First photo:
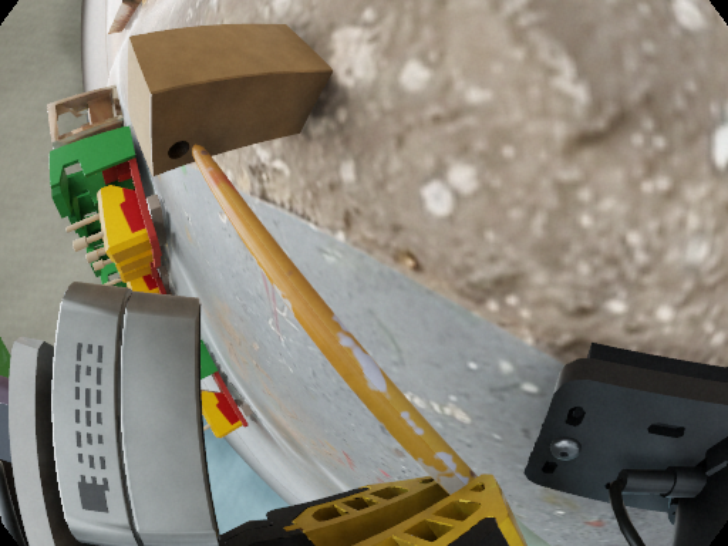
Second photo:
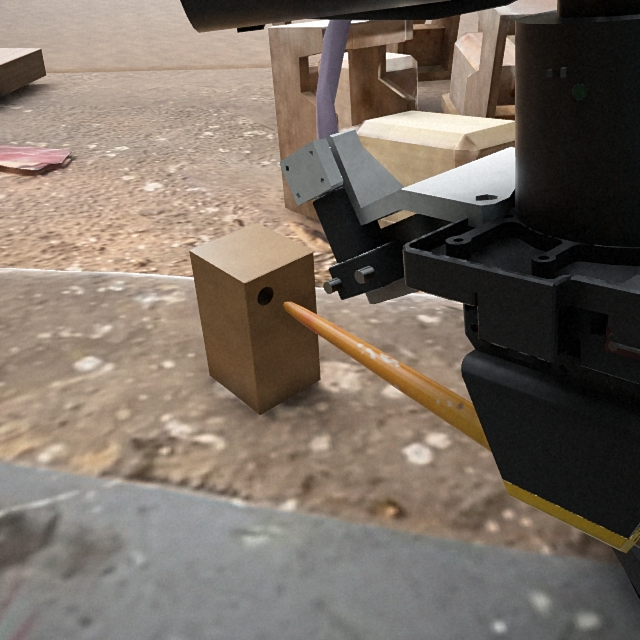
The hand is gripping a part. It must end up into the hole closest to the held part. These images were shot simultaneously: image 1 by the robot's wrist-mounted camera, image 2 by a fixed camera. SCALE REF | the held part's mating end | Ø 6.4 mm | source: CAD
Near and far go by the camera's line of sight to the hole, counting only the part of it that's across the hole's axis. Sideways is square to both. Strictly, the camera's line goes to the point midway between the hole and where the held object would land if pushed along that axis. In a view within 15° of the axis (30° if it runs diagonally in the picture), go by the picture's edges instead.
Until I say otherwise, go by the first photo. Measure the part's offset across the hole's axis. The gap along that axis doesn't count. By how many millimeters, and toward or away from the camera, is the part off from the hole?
3.7 mm toward the camera.
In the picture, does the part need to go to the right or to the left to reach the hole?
It needs to go to the left.
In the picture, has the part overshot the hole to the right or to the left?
It has overshot to the right.
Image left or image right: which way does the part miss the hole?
Image right
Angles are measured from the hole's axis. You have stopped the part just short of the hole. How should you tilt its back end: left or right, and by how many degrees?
Left, 3°
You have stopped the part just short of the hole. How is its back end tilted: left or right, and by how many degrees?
Right, 3°
